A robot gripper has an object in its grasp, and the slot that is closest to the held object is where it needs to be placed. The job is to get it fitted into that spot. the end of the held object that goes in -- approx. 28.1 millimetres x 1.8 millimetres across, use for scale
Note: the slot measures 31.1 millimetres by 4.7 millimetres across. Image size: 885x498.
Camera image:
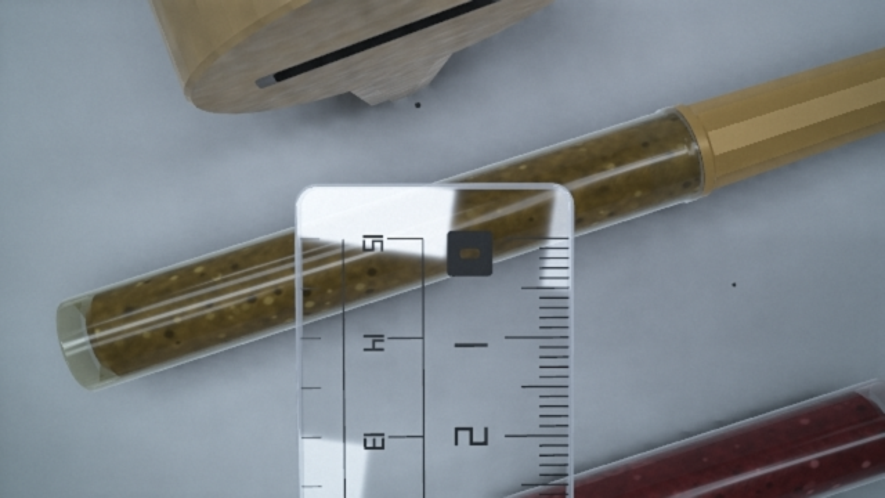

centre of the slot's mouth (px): x=408, y=29
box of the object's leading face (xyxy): [298, 183, 570, 183]
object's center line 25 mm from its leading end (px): x=435, y=429
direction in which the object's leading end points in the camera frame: [0.00, -1.00, -0.03]
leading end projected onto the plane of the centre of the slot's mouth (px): x=373, y=23
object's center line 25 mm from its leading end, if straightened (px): x=522, y=413
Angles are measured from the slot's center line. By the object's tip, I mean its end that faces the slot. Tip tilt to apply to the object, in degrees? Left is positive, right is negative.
+21°
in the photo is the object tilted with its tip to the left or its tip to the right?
right
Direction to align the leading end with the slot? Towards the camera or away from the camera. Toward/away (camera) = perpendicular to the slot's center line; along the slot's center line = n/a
away
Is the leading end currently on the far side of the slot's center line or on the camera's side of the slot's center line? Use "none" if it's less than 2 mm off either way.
camera's side
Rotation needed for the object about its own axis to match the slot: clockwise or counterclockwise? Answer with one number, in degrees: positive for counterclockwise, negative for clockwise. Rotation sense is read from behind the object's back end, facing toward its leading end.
-3
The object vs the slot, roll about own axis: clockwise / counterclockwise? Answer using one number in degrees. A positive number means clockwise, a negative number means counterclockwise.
-3
